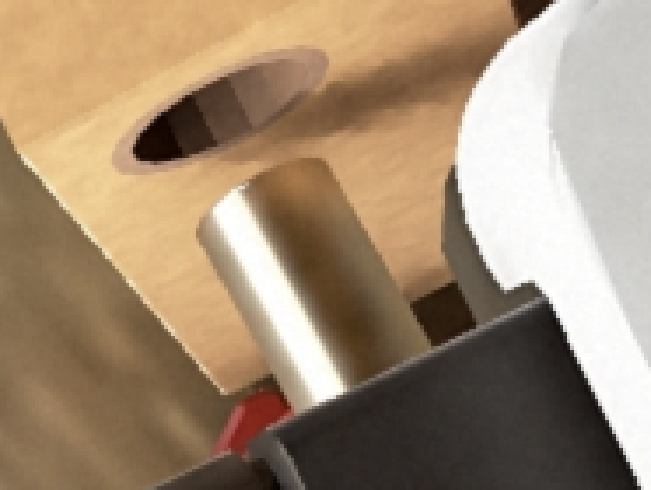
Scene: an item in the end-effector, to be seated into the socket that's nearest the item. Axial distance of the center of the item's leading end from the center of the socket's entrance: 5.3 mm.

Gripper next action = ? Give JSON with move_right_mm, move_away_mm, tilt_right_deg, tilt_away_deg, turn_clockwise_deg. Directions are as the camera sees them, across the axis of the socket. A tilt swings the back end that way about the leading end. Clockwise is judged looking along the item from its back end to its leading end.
{"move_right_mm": 0.1, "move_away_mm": -7.6, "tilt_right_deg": -3, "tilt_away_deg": 1, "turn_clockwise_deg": 0}
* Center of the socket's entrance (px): [219, 112]
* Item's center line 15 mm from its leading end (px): [348, 355]
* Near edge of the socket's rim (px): [206, 84]
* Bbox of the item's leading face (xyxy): [192, 153, 327, 239]
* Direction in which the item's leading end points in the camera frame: [-0.43, -0.86, 0.27]
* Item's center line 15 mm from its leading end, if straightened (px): [340, 360]
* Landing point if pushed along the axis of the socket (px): [231, 139]
